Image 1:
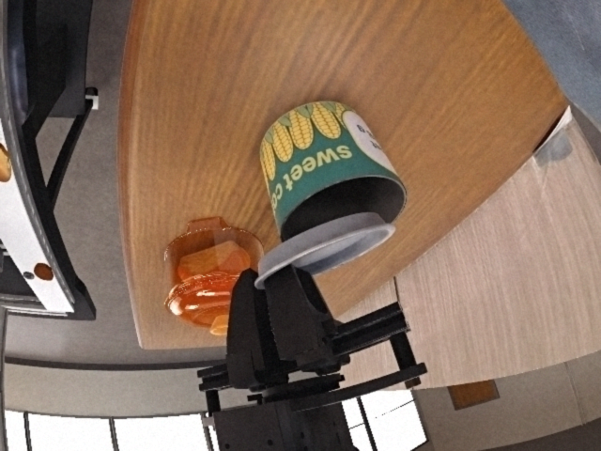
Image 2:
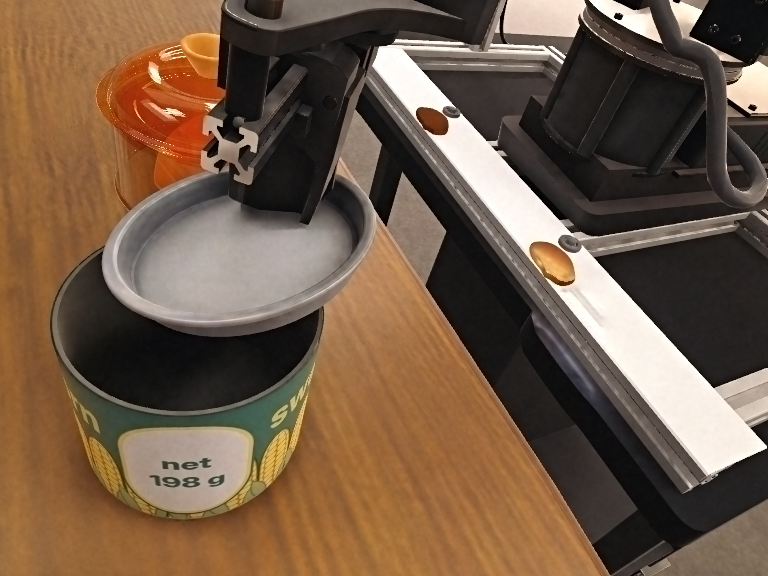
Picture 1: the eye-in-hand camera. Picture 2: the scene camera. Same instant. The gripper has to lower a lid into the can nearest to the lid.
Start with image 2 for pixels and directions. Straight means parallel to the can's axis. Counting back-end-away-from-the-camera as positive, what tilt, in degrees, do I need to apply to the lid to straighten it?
-5.9 degrees
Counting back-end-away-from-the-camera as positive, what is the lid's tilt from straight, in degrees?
5.9 degrees
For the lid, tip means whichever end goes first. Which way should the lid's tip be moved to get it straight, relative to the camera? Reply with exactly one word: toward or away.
away
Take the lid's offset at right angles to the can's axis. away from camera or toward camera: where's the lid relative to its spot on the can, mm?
away from camera, 9.6 mm
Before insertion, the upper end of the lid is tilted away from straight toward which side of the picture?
Left
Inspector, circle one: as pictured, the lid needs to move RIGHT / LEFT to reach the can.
Left
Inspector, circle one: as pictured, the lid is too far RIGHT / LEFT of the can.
Right
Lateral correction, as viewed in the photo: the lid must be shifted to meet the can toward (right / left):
Left
